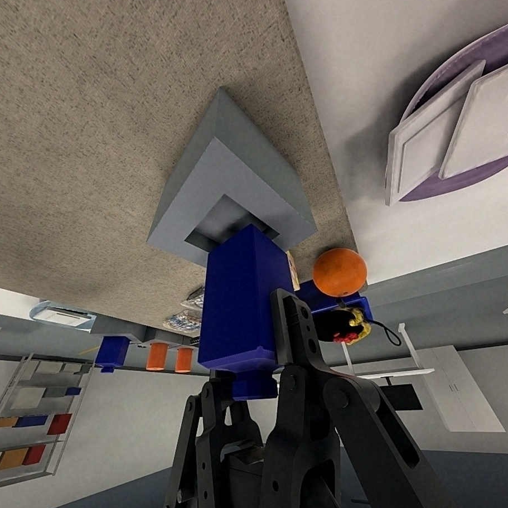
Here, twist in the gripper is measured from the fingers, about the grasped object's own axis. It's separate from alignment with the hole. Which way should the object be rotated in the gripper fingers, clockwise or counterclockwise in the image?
Counterclockwise

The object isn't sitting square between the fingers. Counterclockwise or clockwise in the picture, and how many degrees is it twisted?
Clockwise, 6°

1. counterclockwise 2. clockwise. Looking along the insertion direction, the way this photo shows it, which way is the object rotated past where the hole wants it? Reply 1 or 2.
2

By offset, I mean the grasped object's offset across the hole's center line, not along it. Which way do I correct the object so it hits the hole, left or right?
left

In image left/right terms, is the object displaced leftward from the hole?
No

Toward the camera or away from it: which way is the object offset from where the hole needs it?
Away

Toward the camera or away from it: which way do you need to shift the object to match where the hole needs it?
Toward

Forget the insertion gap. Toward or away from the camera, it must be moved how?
Toward the camera
